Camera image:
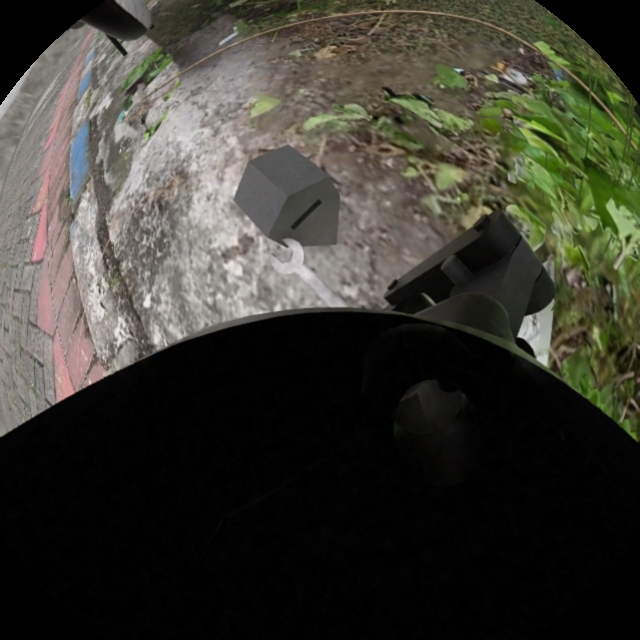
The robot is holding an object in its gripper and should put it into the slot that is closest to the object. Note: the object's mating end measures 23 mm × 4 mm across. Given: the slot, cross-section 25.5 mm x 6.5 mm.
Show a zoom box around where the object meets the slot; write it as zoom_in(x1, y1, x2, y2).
zoom_in(190, 140, 360, 310)
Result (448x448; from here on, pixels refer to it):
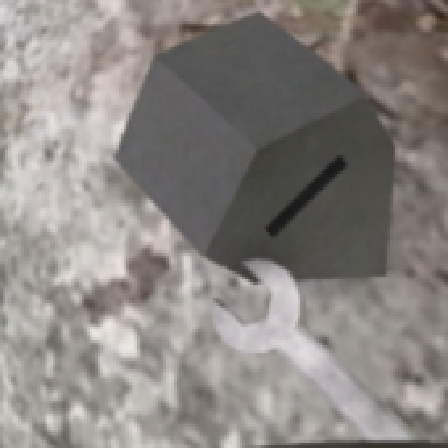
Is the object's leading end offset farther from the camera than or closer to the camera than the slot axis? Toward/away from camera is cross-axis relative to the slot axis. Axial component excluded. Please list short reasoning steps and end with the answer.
Leading end at [229, 280], slot at [306, 196]
Gap along the axis ≈ 1.1 mm
Pushed straight in, it lands at [227, 277]
Its miss has a component of 5.4 px farther from the camera
Scale that way ≈ 1.97 px/mm
Offset = 5.4 / 1.97 = 2.7 mm
=> farther
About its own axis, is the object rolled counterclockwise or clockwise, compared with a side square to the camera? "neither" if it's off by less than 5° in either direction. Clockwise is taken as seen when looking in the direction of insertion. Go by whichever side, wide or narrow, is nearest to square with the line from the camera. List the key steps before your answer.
Across its leading end, its midline runs from [210, 303] to [249, 257]
Square to the camera, that would run from [208, 302] to [251, 258]
So it's rolled about 12° counterclockwise
=> counterclockwise
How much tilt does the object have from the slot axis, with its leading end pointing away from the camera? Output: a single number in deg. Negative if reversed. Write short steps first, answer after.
If it were straight, the object would be seen about 62° from end-on
It's seen about 66° from end-on
Its tail end leans 66 - 62 = 4° farther from the camera, so its leading end points closer to the camera
=> -4
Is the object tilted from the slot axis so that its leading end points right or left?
left
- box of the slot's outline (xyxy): [262, 153, 348, 238]
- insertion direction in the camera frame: [-0.64, -0.75, 0.17]
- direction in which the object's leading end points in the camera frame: [-0.70, -0.70, 0.12]
